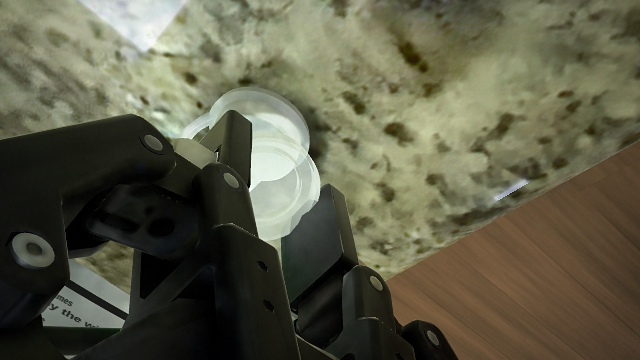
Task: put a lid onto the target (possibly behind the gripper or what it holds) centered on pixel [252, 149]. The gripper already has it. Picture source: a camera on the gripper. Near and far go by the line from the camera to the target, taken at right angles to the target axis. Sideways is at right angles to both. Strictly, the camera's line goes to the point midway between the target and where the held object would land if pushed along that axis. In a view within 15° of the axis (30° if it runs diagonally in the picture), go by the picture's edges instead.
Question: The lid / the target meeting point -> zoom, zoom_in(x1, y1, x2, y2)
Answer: zoom_in(170, 60, 360, 250)
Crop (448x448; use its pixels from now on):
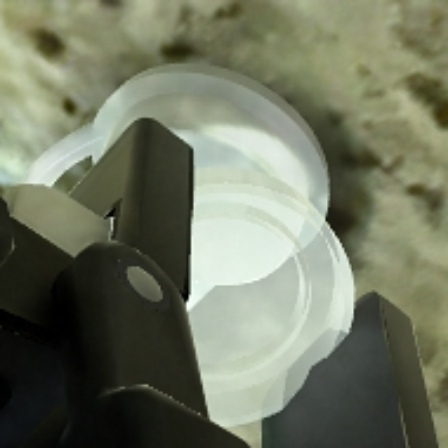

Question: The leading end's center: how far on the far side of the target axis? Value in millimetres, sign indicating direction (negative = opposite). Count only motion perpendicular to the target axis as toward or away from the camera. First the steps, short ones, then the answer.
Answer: Leading end at (215, 285), target at (194, 209)
Gap along the axis ≈ 9.8 mm
Pushed straight on, it lands at (234, 234)
Its miss has a component of 7.9 px further from the camera
Scale that way ≈ 5.85 px/mm
Offset = 7.9 / 5.85 = 1.4 mm
So: +1.4

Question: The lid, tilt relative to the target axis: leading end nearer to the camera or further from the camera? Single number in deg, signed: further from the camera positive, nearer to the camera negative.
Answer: +24

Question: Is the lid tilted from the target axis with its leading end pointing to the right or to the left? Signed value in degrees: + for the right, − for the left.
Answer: -13
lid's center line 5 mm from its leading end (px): (219, 302)
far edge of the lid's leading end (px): (182, 395)
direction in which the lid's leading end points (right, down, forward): [-0.18, -0.41, 0.90]
